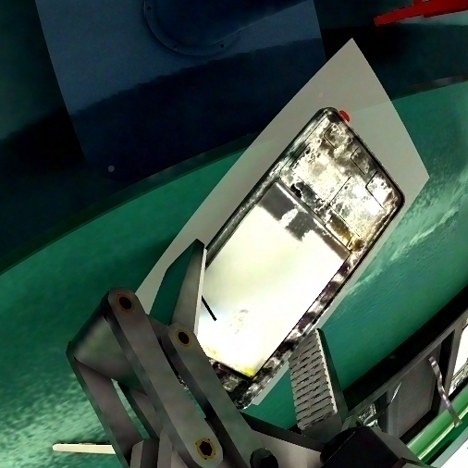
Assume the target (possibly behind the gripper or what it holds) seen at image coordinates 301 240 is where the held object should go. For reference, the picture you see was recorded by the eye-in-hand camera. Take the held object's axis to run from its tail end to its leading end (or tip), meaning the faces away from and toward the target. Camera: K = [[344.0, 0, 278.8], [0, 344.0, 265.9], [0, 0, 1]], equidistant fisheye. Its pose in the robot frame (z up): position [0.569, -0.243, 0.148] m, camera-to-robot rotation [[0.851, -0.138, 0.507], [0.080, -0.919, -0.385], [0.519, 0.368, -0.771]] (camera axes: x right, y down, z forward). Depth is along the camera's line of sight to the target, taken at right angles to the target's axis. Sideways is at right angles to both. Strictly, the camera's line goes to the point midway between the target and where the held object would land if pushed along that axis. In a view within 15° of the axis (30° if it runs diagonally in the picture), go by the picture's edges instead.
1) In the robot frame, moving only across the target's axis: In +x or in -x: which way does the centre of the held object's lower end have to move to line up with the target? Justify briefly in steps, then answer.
Move down in the image ≈ -17.1 mm, along [-0.54, -0.84, 0.00]
Move away from the camera ≈ 12.5 mm, along [0.84, -0.54, 0.00]
x: -17.1 × -0.54 + 12.5 × 0.84 = 19.7 mm
Answer: +x
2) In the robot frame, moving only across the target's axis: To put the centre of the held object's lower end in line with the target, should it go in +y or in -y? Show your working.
Move down in the image ≈ -17.1 mm, along [-0.54, -0.84, 0.00]
Move away from the camera ≈ 12.5 mm, along [0.84, -0.54, 0.00]
y: -17.1 × -0.84 + 12.5 × -0.54 = 7.6 mm
Answer: +y
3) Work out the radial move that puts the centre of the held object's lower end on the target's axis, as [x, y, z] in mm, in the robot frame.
[19.7, 7.7, 0.0]
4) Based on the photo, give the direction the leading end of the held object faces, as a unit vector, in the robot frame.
[0.14, -0.10, -0.99]
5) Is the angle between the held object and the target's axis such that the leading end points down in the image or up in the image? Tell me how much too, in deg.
0°
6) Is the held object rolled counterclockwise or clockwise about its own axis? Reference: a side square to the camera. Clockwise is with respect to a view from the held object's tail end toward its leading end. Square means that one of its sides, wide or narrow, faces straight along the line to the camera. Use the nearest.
Clockwise
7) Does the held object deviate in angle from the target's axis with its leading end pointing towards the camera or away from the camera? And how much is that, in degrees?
Away, 10°
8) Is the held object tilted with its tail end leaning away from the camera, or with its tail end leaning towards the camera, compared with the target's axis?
Towards
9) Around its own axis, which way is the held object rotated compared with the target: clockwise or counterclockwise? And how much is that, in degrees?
Counterclockwise, 1°
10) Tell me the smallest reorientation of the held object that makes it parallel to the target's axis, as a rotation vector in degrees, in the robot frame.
[6, 8, 0]
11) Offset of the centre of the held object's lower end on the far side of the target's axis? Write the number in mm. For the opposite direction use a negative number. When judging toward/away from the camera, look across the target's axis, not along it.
-12.5
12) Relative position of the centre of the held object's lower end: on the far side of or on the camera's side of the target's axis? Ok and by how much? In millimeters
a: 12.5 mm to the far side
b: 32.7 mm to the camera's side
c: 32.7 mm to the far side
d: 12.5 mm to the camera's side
d
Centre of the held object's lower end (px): (280, 264)
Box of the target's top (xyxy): [100, 37, 429, 405]
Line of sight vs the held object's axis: 30°
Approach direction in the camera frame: [-0.52, -0.37, 0.77]
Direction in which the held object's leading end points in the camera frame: [-0.40, -0.29, 0.87]
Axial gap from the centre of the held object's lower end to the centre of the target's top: 10.2 mm
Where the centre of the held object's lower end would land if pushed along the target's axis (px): (270, 257)
